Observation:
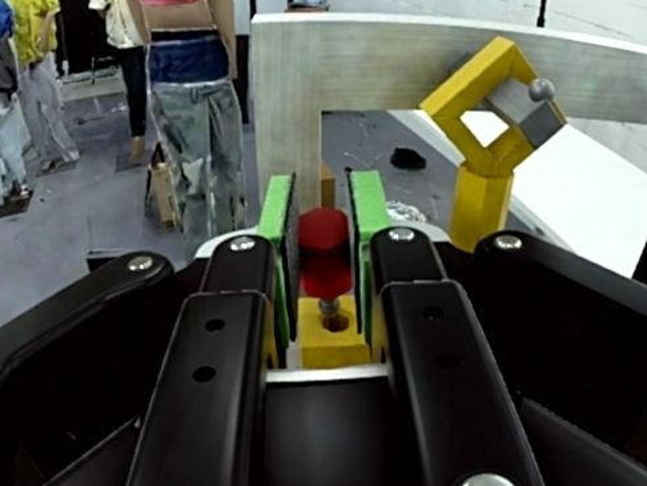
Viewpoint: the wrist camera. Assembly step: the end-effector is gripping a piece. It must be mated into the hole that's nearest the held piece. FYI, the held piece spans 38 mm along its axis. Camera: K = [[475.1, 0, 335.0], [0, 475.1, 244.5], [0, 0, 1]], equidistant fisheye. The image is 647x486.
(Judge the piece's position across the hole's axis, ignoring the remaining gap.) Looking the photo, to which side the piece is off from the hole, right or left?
Left
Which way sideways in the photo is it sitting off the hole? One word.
left
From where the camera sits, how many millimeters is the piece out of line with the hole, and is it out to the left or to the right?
1.9 mm, to the left
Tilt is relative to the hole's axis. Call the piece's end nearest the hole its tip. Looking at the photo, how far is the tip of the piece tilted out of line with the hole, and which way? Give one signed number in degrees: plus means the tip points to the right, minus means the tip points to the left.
3°
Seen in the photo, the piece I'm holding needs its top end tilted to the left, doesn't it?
No
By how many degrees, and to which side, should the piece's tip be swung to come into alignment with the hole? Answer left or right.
3 degrees, left
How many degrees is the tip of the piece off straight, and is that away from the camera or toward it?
11°, away from the camera
